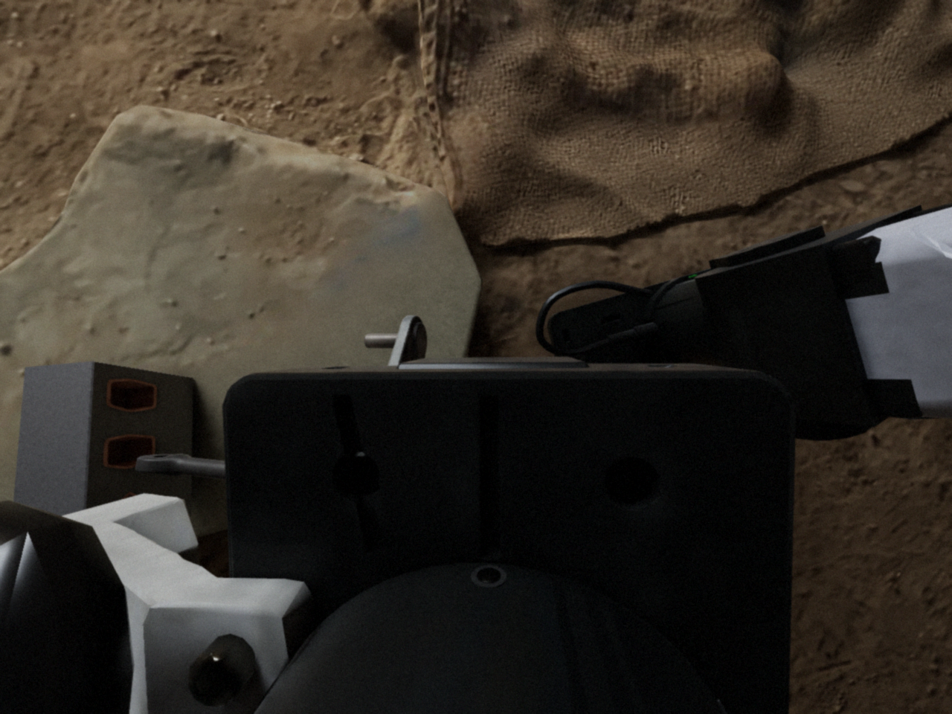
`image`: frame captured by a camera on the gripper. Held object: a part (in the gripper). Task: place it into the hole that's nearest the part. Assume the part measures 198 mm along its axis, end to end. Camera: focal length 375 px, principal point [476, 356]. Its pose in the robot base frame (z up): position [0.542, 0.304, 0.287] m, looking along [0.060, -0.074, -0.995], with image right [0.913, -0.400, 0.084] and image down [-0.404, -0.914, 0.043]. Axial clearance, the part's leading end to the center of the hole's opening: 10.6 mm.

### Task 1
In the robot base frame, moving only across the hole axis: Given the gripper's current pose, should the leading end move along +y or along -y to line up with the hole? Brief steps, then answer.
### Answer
Move toward the bottom of the picture ≈ -5.4 mm, along [-0.31, -0.93, 0.21]
Move to the far side ≈ 5.3 mm, along [-0.07, -0.20, -0.98]
y: -5.4 × -0.93 + 5.3 × -0.2 = 4.0 mm
Answer: +y
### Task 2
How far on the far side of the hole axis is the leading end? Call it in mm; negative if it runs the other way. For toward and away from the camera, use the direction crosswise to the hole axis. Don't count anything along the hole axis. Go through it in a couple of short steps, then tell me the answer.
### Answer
Leading end at [146, 461], hole at [131, 451]
Gap along the axis ≈ 10.6 mm
Pushed straight in, it lands at [120, 464]
Its miss has a component of 10.2 px to the near side
Scale that way ≈ 1.92 px/mm
Offset = 10.2 / 1.92 = 5.3 mm
Answer: -5.3
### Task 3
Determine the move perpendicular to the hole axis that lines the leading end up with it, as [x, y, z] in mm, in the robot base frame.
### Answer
[1.3, 3.9, -6.4]
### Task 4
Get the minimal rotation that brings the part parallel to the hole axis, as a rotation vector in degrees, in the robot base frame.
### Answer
[5, 14, 5]
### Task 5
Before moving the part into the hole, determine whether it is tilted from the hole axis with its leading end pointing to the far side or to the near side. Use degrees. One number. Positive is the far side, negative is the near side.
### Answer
13
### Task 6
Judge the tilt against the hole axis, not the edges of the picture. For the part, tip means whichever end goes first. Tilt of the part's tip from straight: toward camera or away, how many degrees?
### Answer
Away, 13°
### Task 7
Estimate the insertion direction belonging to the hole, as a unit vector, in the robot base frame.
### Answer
[-0.95, 0.32, 0.00]
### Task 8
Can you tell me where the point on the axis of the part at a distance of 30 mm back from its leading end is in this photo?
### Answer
[205, 465]
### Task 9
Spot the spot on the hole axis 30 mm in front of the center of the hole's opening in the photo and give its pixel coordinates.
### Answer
[200, 443]
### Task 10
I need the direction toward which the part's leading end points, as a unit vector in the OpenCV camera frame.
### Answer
[-0.99, -0.01, 0.17]
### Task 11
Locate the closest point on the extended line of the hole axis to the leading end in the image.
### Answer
[156, 448]
